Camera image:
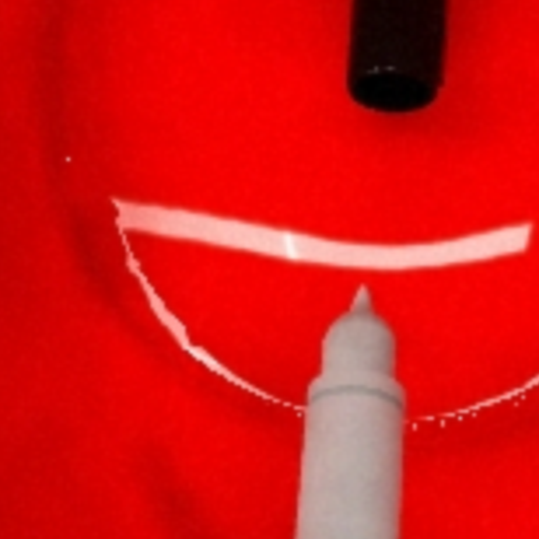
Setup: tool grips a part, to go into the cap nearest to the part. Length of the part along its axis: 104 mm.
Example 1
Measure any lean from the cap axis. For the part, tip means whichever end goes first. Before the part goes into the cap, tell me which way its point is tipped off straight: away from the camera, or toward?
Away
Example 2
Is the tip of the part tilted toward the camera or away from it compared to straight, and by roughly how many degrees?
Away from the camera, 11°
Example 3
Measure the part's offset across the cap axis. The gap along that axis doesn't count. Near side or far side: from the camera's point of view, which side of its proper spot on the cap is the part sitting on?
Near side
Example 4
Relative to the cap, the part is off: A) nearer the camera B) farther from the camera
A
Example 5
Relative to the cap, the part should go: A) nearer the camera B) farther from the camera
B
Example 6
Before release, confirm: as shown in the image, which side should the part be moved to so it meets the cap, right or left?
Right
